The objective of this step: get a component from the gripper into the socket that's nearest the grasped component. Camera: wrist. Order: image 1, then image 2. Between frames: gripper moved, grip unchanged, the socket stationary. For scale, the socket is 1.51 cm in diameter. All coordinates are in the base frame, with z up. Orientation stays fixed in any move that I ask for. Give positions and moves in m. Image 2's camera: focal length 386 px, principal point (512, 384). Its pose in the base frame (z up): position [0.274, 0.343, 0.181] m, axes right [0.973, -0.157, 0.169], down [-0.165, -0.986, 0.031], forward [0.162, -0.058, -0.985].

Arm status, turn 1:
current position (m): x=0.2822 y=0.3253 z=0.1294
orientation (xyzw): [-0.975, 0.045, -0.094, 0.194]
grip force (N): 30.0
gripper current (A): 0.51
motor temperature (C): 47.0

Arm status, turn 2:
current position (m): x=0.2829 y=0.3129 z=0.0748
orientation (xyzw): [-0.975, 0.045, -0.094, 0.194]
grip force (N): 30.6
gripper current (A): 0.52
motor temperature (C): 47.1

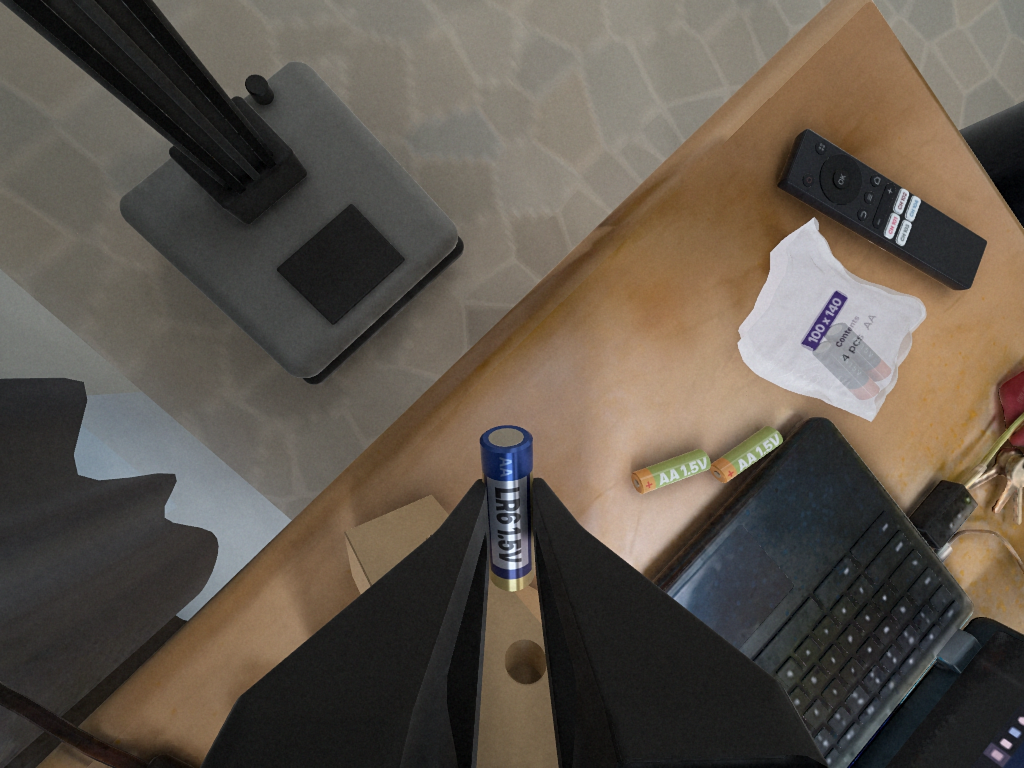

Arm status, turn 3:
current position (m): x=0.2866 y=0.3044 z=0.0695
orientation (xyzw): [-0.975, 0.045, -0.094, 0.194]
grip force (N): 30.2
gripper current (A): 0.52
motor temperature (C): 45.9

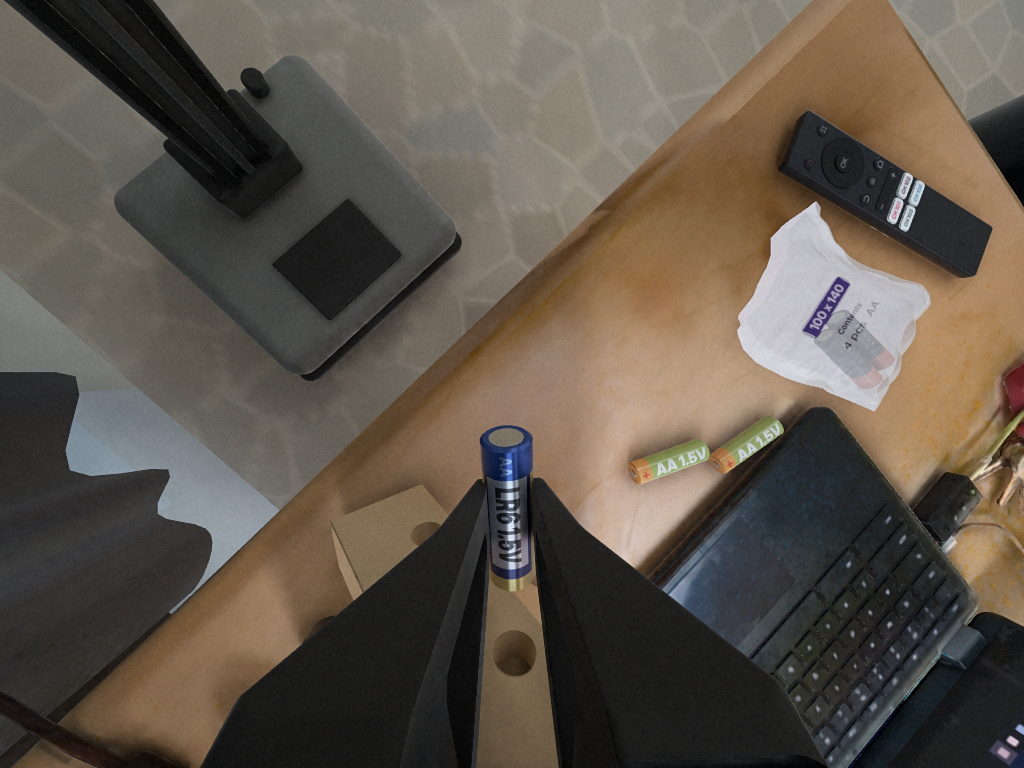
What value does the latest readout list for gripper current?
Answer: 0.52 A
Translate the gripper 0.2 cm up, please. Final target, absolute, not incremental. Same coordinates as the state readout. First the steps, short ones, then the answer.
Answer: Now at x=0.2866 y=0.3044 z=0.0695
Move by x=0.0000 y=0.0000 z=0.0020
x: 0.2866 + 0.0000 = 0.2866
y: 0.3044 + 0.0000 = 0.3044
z: 0.0695 + 0.0020 = 0.0715
Answer: x=0.2866 y=0.3044 z=0.0715
